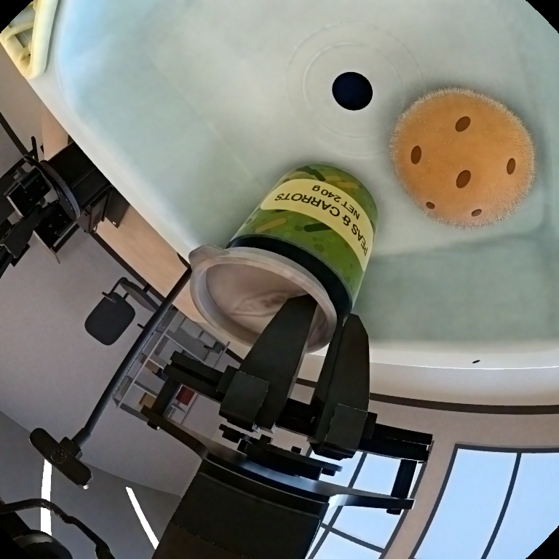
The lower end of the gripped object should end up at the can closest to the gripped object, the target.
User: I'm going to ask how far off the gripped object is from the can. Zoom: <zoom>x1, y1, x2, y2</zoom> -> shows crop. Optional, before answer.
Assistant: <zoom>150, 130, 380, 360</zoom>
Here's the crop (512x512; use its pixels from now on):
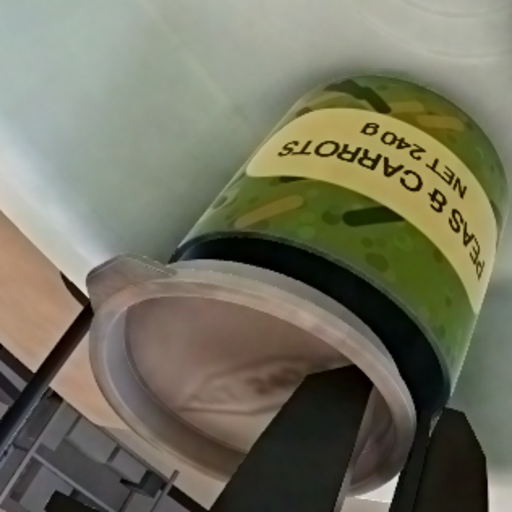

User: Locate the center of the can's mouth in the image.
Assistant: (299, 349)

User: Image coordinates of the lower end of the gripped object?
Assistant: (256, 376)

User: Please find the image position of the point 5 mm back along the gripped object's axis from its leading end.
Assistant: (248, 396)

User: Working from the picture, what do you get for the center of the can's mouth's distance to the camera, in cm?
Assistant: 11.5 cm

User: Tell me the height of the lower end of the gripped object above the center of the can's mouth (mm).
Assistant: 9.5 mm

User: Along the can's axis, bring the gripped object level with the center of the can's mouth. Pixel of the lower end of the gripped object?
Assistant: (277, 339)

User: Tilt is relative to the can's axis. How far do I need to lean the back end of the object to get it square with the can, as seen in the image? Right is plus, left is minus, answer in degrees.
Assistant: -7°

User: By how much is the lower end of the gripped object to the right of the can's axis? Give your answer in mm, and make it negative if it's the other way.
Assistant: -4.9

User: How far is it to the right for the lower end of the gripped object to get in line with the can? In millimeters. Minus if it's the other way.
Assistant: 4.9

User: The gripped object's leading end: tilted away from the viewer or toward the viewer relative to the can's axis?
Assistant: Away

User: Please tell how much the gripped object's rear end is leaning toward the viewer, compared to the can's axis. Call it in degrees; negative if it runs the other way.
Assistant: 11
